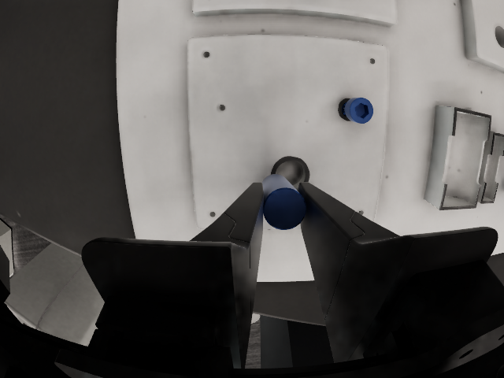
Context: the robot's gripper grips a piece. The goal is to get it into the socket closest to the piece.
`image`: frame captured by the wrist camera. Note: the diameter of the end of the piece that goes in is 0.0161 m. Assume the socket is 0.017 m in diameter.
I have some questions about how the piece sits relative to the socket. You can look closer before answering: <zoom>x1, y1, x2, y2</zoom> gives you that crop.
<zoom>190, 110, 350, 270</zoom>
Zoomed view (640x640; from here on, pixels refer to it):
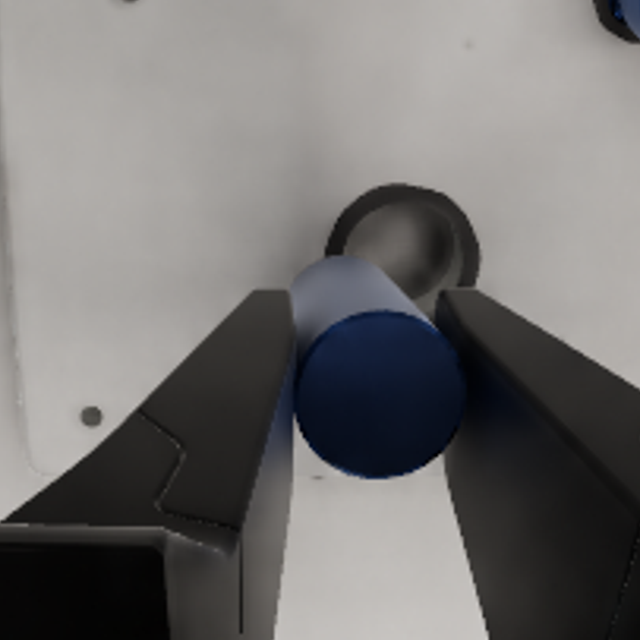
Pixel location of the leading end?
x=341, y=312
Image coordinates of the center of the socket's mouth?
x=403, y=262
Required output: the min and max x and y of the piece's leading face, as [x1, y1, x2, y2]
[283, 254, 398, 368]
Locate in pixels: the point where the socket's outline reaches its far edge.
x=421, y=317
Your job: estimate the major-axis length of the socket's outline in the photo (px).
123 px
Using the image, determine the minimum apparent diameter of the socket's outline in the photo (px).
116 px
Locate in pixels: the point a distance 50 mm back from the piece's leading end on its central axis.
x=381, y=395
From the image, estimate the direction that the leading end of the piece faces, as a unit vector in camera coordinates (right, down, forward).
[0.01, -0.15, 0.99]
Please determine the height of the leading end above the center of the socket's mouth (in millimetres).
2.2 mm
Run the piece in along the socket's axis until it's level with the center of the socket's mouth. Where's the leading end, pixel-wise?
x=340, y=307
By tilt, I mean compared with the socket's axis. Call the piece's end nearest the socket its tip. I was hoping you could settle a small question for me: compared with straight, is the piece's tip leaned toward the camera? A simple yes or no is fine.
No
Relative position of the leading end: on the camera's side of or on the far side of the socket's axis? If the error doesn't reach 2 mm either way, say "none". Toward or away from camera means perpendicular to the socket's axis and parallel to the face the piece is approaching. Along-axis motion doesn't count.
far side
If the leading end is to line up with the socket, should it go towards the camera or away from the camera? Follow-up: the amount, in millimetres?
towards, 3.3 mm
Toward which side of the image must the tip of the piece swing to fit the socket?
Right
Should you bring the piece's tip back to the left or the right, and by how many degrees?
The right, 3.2°
